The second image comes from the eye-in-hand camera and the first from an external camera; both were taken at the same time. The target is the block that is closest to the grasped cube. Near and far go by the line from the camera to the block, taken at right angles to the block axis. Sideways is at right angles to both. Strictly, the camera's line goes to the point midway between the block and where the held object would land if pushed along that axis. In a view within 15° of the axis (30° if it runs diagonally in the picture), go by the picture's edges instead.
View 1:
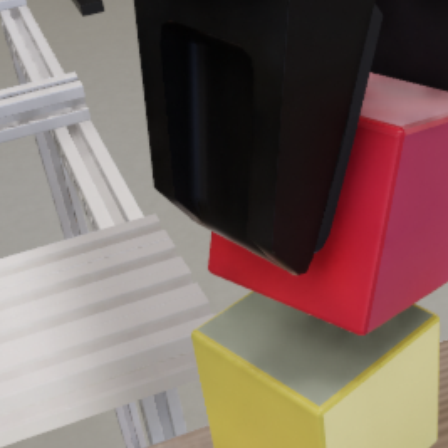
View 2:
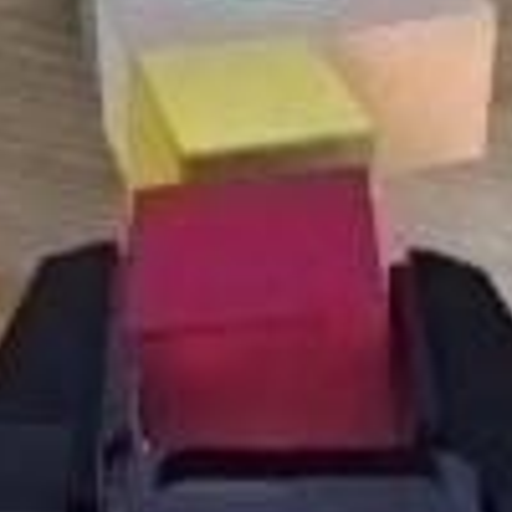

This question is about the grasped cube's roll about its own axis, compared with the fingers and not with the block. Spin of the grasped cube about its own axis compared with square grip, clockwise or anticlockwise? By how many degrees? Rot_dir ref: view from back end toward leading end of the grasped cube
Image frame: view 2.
Anticlockwise, 9°

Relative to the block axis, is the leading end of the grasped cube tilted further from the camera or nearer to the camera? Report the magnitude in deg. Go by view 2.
Further, 8°

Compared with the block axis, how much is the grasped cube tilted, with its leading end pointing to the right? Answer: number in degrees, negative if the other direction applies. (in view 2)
16

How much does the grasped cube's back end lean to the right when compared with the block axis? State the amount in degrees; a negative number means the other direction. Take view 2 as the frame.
-16

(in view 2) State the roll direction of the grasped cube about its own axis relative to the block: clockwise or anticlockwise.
Anticlockwise

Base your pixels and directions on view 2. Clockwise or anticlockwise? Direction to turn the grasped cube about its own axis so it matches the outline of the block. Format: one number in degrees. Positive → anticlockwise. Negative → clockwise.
-10

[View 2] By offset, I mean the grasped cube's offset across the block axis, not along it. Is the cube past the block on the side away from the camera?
No

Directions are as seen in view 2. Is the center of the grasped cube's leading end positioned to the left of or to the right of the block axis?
Left

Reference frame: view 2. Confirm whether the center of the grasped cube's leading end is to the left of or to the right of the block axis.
Left
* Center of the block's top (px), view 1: [313, 322]
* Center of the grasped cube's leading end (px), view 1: [333, 277]
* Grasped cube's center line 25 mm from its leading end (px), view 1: [359, 124]
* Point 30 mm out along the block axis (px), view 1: [298, 160]
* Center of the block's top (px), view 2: [277, 232]
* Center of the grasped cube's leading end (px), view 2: [263, 260]
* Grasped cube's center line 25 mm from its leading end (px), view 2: [265, 386]
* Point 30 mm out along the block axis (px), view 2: [356, 369]
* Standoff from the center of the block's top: 6.8 mm
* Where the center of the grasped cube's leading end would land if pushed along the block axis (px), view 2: [247, 231]
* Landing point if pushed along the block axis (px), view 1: [336, 310]

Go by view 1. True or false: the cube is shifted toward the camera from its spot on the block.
False

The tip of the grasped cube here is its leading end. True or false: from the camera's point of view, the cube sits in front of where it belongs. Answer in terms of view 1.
False
